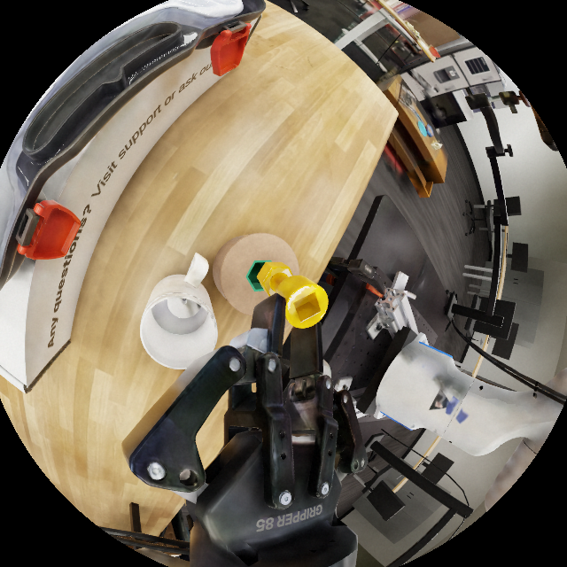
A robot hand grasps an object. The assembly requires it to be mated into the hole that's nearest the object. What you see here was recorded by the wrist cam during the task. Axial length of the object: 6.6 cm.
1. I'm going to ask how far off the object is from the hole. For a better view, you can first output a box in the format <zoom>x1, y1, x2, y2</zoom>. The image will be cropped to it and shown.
<zoom>240, 230, 360, 350</zoom>
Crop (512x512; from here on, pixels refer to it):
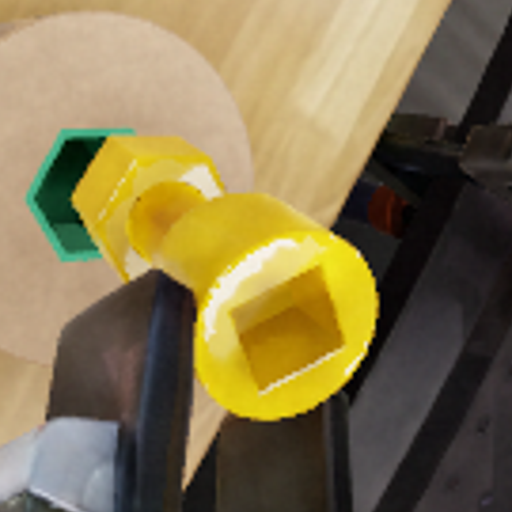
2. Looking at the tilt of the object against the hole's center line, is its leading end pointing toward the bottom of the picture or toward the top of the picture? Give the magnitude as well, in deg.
Up, 10°
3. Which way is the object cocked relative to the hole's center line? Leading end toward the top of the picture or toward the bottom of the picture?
Up
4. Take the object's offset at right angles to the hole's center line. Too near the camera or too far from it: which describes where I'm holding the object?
Too near the camera.
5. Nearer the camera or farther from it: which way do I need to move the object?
Farther from it.
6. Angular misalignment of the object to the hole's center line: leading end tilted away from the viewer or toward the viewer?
Away
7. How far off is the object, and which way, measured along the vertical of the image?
3 mm toward the top
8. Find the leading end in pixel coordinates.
(139, 195)
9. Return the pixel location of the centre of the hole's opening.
(97, 194)
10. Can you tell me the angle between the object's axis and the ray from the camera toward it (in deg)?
25°
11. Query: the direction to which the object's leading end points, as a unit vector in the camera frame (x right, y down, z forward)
[-0.36, -0.31, 0.88]
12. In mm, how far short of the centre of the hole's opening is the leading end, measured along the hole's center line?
26 mm
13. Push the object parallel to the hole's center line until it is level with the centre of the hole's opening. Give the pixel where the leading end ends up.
(93, 180)
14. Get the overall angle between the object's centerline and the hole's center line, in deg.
10°
